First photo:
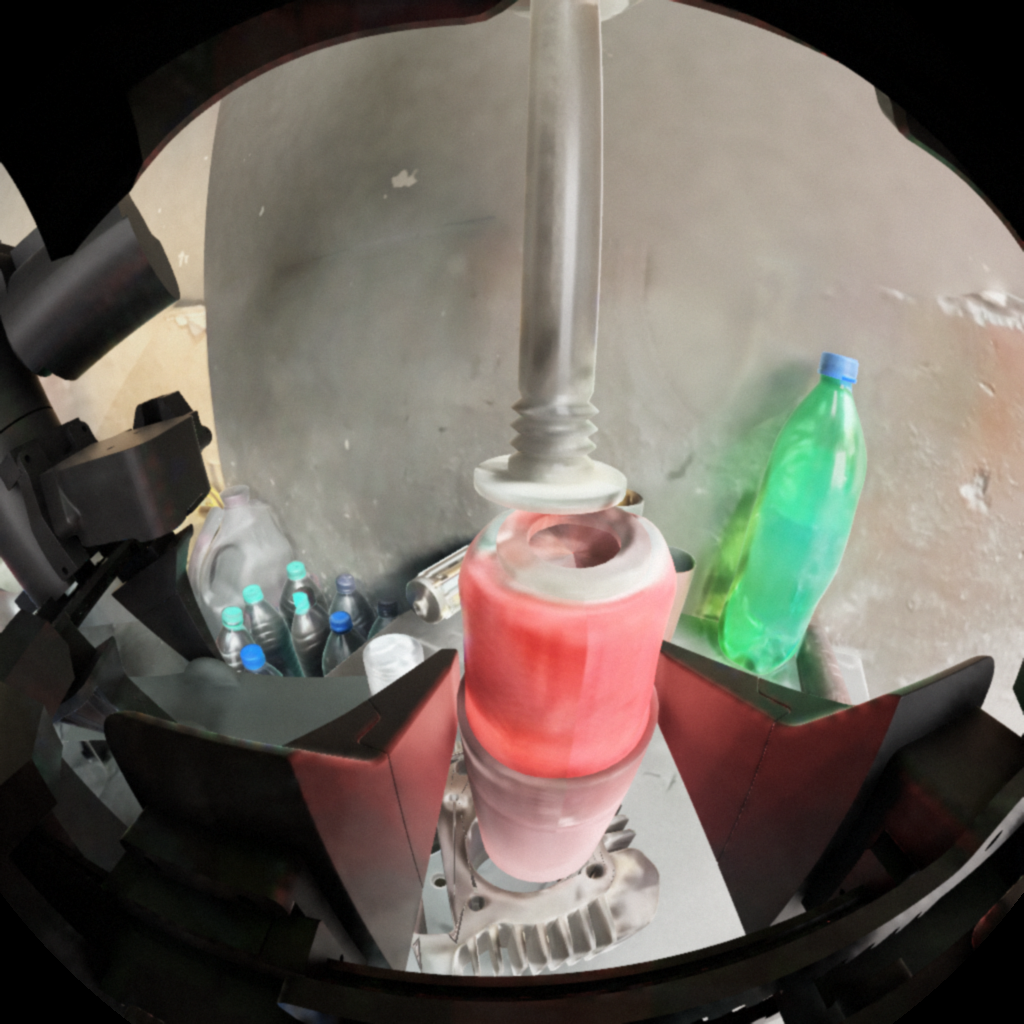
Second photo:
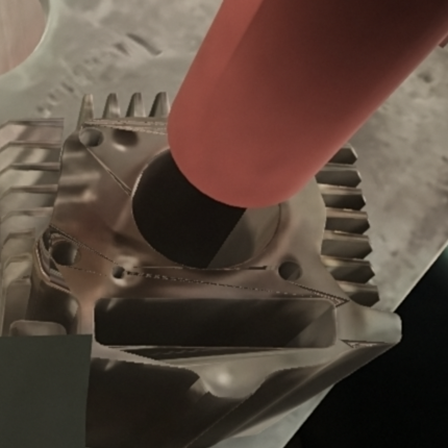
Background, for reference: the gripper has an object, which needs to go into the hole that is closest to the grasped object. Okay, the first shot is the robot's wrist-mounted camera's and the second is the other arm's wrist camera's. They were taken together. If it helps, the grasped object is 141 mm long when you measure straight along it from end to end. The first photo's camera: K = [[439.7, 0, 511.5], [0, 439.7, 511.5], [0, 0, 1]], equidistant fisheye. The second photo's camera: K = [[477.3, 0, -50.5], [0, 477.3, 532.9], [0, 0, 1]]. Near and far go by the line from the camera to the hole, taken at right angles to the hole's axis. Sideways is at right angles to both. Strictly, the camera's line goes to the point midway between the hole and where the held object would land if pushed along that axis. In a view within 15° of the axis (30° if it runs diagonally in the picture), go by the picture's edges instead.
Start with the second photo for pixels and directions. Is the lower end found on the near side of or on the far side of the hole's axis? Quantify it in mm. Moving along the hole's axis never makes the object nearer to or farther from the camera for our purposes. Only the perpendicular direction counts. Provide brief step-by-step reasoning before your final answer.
The second photo: lower end at (243, 136), hole at (205, 204)
The first photo: lower end at (539, 829), hole at (523, 843)
Let g be the gap along the axis, d the offset away from the second photo's camera, and s the offset to the right in the second photo
s ≈ -0.2 mm
In the second photo it looks 17.4 mm out along the axis: 0.75 g + 0.66 d = 17.4
In the first photo it looks 5.7 mm across the axis (right is positive): 0.99 d - 0.12 s = 5.7
Solving: g = 18.2 mm, d = 5.7 mm
So: far side, 5.7 mm

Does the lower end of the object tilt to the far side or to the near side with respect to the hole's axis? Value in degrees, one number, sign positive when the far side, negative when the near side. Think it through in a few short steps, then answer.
Lower end at (243, 136)
20 mm back along its center line: (295, 61)
If it were straight, that would be at (288, 56)
The difference has a component of 1.1 px to the near side
At about 3.25 px/mm, that's 1.1 / 3.25 = 0.3 mm
Its top leans asin(0.3 / 20) = 1° that way, so its lower end points to the far side
So: +1

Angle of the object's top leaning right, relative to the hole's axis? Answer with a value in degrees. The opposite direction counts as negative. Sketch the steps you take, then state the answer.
Lower end at (243, 136)
20 mm back along its center line: (295, 61)
If it were straight, that would be at (288, 56)
The difference has a component of 8.3 px right
At about 4.04 px/mm, that's 8.3 / 4.04 = 2.1 mm
Its top leans asin(2.1 / 20) = 6° that way, so its lower end points left
So: +6

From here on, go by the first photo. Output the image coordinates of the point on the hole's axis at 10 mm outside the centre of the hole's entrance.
(524, 834)

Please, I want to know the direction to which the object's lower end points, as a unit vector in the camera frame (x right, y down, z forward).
[0.00, 0.87, 0.50]

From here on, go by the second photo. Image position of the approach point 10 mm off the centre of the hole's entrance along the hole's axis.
(221, 176)

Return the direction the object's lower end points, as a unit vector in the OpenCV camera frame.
[-0.05, 0.12, 0.99]

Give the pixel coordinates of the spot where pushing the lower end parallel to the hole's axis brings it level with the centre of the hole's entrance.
(212, 190)

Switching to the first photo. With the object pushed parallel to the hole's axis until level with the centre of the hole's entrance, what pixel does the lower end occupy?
(536, 845)
